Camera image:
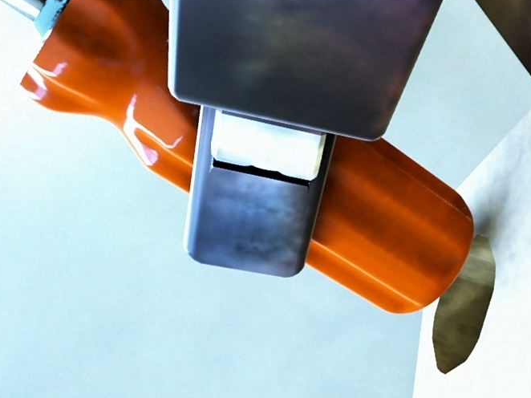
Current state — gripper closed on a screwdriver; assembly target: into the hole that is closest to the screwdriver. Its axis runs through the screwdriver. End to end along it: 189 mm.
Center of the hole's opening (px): [461, 303]
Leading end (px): [436, 262]
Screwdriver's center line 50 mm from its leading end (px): [239, 133]
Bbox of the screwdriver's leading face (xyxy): [396, 210, 478, 315]
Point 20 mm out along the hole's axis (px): [373, 279]
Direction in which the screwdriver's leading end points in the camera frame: [0.75, 0.47, 0.47]
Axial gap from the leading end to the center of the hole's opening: 6 mm
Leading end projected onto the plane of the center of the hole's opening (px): [461, 269]
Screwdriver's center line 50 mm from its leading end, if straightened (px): [205, 194]
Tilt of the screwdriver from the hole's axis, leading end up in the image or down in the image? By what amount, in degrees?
Down, 14.6°
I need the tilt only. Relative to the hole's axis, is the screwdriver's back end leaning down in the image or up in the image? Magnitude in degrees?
Up, 14.6°
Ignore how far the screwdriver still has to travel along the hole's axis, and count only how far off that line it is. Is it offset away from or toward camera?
Away
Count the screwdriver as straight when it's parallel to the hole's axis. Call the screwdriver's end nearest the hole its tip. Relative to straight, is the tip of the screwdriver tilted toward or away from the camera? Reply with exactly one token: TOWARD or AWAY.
AWAY
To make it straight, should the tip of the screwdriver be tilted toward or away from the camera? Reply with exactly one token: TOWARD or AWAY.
TOWARD
